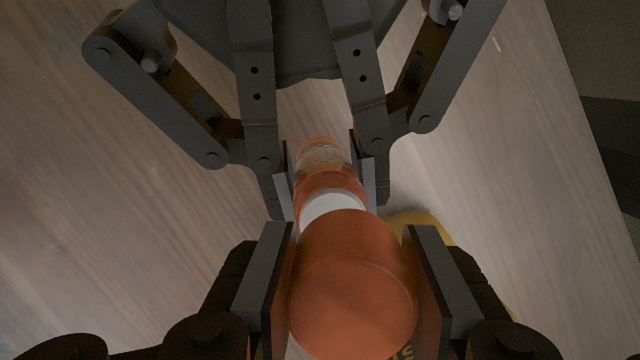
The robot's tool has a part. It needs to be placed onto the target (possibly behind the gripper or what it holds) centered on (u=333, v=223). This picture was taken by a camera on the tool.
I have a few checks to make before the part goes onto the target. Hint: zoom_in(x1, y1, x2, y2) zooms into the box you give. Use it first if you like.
zoom_in(210, 100, 470, 360)
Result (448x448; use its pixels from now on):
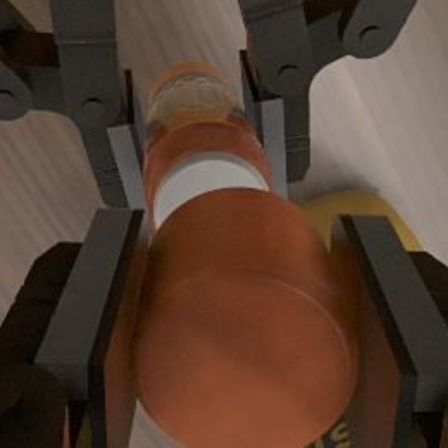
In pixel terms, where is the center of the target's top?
(212, 212)
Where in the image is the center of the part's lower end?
(237, 271)
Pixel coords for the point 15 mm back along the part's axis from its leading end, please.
(241, 326)
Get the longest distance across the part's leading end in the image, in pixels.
183 px
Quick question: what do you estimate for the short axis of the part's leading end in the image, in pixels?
164 px
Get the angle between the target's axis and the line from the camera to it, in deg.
21.5°
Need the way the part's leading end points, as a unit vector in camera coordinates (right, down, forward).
[0.04, -0.29, 0.96]
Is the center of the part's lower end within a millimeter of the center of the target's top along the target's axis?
no
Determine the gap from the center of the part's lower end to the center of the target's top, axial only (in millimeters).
28.8 mm
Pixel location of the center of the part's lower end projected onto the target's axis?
(225, 282)
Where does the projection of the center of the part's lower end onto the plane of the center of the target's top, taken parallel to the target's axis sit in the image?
(222, 203)
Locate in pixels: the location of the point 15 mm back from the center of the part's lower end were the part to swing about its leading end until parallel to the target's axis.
(249, 323)
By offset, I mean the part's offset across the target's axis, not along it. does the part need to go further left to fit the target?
yes
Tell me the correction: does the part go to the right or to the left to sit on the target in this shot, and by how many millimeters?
To the left, 2.2 millimeters
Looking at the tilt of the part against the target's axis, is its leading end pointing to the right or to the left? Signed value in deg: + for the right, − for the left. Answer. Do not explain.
4.2
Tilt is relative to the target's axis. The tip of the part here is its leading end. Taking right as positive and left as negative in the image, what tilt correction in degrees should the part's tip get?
-4.2°
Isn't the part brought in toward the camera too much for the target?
Yes
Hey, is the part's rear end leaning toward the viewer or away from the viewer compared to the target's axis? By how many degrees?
away, 1.0°
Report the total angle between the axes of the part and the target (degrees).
4.3°
